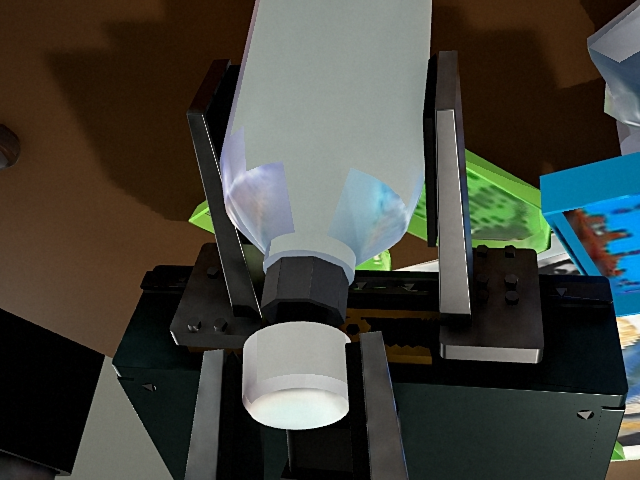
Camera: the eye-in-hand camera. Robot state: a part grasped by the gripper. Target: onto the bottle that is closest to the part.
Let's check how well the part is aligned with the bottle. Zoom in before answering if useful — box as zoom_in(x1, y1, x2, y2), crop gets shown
zoom_in(210, 270, 390, 450)
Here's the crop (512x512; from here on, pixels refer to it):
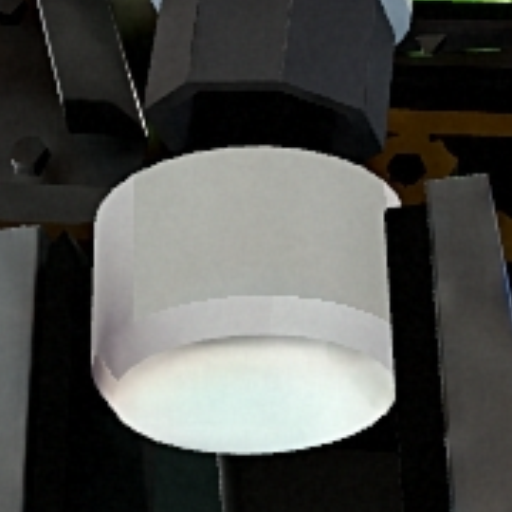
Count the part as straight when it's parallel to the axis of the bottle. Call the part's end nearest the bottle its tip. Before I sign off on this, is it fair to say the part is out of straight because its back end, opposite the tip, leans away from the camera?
No
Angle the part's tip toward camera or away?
toward
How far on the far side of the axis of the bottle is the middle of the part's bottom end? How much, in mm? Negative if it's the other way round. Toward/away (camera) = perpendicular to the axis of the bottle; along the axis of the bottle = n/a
5
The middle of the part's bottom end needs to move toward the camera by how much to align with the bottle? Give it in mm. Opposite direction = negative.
5
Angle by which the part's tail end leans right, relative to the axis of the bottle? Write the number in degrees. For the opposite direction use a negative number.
8
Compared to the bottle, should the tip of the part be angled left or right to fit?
Right.
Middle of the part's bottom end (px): (249, 226)
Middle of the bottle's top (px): (263, 131)
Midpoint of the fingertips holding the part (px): (264, 295)
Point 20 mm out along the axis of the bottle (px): (223, 410)
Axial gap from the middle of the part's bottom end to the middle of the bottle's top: 5 mm
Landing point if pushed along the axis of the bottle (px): (259, 158)
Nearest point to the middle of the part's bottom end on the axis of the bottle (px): (253, 200)
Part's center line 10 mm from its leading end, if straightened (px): (230, 362)
